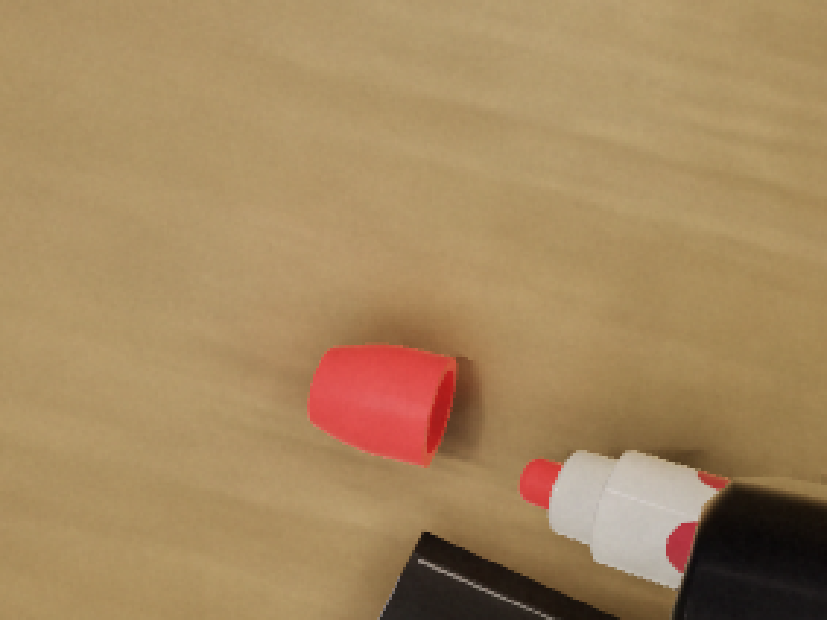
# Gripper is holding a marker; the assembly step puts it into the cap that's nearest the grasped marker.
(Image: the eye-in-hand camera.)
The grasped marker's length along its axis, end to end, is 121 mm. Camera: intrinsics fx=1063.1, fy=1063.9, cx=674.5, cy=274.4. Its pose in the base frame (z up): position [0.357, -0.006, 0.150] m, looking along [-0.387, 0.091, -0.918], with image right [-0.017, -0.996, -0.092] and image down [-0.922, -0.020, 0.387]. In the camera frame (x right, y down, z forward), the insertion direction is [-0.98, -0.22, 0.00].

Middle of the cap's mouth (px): [439, 412]
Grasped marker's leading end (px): [525, 477]
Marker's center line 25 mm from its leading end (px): [677, 525]
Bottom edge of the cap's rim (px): [428, 454]
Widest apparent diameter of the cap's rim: 87 px
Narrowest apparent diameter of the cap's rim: 16 px
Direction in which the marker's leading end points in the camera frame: [-0.92, -0.22, 0.31]
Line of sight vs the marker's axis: 67 degrees
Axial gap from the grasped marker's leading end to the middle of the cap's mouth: 16 mm
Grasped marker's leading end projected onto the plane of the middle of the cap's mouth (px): [424, 454]
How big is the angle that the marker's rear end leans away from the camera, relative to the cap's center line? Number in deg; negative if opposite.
-18
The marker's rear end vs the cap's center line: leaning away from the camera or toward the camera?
Toward
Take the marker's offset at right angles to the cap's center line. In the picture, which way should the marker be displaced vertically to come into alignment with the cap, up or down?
Up
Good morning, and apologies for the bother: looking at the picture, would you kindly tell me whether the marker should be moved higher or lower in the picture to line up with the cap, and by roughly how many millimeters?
Higher, by 7 mm
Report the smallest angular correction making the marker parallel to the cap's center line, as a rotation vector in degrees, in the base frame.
[16, -4, -7]
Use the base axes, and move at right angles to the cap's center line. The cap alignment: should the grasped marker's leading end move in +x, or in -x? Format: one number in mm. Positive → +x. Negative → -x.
4
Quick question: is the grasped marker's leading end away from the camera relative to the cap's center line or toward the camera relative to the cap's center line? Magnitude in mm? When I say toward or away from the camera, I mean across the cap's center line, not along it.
Unclear from this view: probably between 7 mm toward and 3 mm away. A closer look or another angle would help.
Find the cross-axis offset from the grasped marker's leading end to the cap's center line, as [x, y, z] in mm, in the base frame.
[3.8, -0.8, -6.3]
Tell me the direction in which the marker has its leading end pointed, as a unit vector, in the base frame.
[0.10, 0.95, -0.29]
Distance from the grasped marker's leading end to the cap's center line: 7 mm
